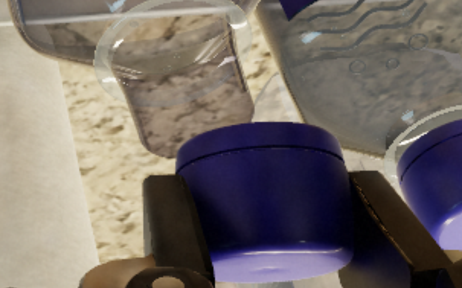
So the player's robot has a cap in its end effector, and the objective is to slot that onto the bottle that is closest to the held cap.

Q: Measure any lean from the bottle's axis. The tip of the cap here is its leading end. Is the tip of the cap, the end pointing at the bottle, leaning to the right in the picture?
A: Yes
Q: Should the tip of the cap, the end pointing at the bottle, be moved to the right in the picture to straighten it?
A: No
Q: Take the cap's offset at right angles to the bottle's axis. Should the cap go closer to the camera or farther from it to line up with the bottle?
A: Farther
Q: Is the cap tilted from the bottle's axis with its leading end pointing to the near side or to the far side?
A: Near side
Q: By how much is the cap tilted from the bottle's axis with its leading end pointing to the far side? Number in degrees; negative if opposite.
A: -15
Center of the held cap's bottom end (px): [256, 147]
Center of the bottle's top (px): [196, 123]
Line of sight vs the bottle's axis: 54°
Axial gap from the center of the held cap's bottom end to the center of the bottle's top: 12 mm
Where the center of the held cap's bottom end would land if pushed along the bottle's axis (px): [237, 98]
